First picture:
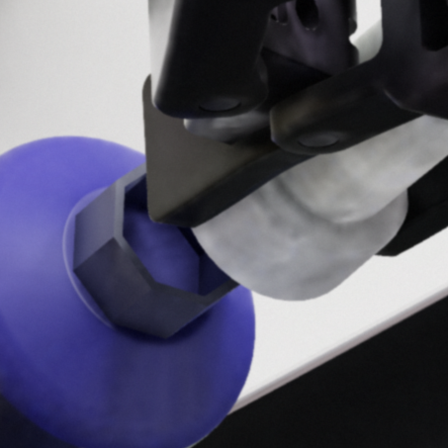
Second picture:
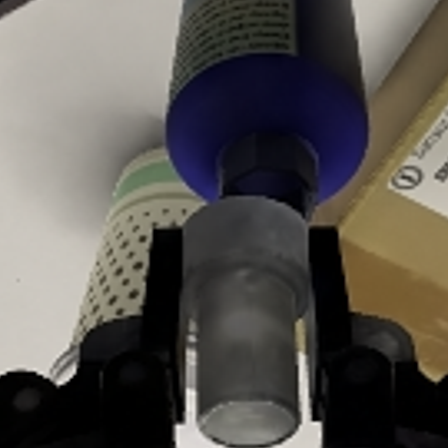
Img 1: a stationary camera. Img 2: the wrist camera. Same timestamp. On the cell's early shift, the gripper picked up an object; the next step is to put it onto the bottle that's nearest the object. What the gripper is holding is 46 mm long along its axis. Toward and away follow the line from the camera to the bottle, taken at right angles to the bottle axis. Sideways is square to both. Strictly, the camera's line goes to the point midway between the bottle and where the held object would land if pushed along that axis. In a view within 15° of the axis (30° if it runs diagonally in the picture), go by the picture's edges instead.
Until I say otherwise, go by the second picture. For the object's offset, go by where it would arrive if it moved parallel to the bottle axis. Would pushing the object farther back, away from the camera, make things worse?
No

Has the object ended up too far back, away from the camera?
No

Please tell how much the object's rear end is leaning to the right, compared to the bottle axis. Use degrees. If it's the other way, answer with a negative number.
+1
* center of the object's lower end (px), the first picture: [269, 206]
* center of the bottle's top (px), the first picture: [182, 229]
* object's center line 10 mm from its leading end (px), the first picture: [306, 176]
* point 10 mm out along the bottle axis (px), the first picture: [218, 199]
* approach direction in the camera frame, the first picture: [-0.52, 0.41, 0.75]
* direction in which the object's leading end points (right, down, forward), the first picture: [-0.51, 0.41, 0.76]
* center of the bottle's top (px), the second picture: [267, 203]
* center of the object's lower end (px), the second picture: [245, 242]
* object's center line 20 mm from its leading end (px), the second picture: [246, 316]
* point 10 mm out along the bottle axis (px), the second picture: [268, 235]
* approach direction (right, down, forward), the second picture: [-0.09, -0.76, 0.64]
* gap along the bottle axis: 15 mm
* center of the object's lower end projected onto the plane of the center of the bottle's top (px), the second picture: [245, 195]
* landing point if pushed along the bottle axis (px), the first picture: [215, 250]
